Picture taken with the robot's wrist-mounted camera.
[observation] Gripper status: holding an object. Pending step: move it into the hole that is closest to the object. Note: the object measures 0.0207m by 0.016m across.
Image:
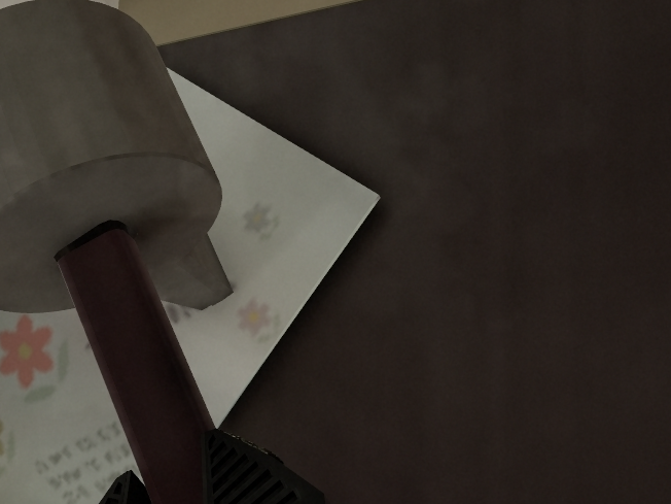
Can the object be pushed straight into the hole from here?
Not yet. Roll the object 9° counterclockwise, as seen from its tail end. Then push it straight in.
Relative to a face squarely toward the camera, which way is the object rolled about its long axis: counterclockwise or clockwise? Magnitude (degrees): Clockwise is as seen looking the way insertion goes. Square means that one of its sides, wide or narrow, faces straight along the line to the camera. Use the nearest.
counterclockwise, 15°
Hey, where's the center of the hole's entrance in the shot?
(96, 245)
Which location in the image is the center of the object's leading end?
(97, 252)
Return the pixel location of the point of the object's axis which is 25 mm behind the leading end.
(129, 331)
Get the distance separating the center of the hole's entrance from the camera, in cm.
19.2 cm
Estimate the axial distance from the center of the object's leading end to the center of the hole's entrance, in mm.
2.3 mm
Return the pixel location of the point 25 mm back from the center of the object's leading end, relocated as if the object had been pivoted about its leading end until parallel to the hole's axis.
(128, 331)
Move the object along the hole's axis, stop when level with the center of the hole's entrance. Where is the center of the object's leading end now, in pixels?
(94, 245)
